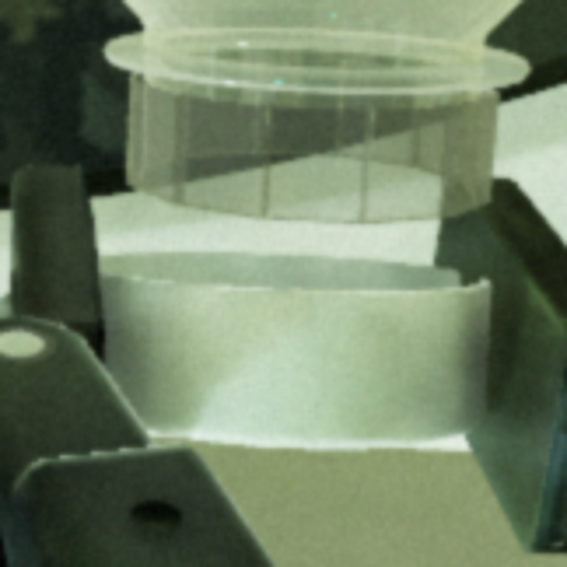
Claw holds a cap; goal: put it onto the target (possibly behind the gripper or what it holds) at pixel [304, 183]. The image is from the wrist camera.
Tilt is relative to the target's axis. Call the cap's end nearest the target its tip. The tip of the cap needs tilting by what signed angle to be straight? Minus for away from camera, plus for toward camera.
+9°
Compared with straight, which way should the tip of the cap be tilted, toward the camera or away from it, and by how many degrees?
Toward the camera, 9°
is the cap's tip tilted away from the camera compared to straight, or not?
yes
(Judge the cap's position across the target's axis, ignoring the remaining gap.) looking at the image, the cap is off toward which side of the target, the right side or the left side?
the left side
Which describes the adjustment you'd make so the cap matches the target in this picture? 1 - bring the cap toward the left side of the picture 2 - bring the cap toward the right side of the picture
2
